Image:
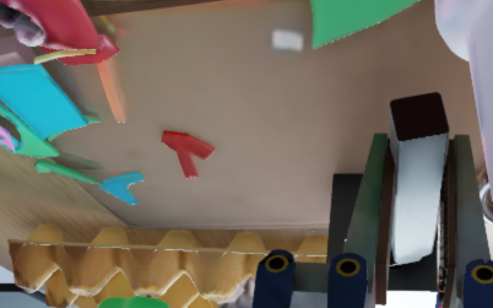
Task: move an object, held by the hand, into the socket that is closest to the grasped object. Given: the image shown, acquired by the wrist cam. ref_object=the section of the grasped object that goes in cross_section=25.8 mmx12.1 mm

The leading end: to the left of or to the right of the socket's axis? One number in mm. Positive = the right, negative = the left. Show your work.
Leading end at (403, 252), socket at (372, 254)
Gap along the axis ≈ 3.0 mm
Pushed straight in, it lands at (403, 255)
Its miss has a component of 30.9 px to the right
Scale that way ≈ 2.02 px/mm
Offset = 30.9 / 2.02 = 15.3 mm
Answer: +15.3

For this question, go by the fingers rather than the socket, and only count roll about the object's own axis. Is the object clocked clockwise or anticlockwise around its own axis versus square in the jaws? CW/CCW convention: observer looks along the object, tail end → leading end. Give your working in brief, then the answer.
Across its leading end, its midline runs from (388, 255) to (418, 249)
Square in the fingers, that would run from (387, 252) to (419, 253)
So it's rolled about 15° anticlockwise
Answer: Anticlockwise

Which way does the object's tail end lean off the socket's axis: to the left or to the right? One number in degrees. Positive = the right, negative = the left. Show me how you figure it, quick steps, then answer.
Leading end at (403, 252)
50 mm back along its center line: (405, 218)
If it were straight, that would be at (402, 205)
The difference has a component of 1.7 px to the right
At about 2.48 px/mm, that's 1.7 / 2.48 = 0.7 mm
Its tail end leans asin(0.7 / 50) = 1° that way, so its leading end points to the left
Answer: +1

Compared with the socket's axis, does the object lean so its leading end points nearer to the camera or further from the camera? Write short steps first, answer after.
Leading end at (403, 252)
50 mm back along its center line: (405, 218)
If it were straight, that would be at (402, 205)
The difference has a component of 12.3 px nearer to the camera
At about 2.2 px/mm, that's 12.3 / 2.2 = 5.6 mm
Its tail end leans asin(5.6 / 50) = 6° that way, so its leading end points further from the camera
Answer: Further

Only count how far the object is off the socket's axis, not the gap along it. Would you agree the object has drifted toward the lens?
Yes

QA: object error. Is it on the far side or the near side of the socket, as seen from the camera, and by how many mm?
Near side, 2.2 mm

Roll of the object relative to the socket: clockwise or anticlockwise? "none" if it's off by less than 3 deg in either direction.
Anticlockwise
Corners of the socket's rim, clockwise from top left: (344, 239), (402, 239), (401, 269), (342, 268)
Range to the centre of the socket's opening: 29.0 cm
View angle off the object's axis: 16 deg
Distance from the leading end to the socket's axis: 15.4 mm
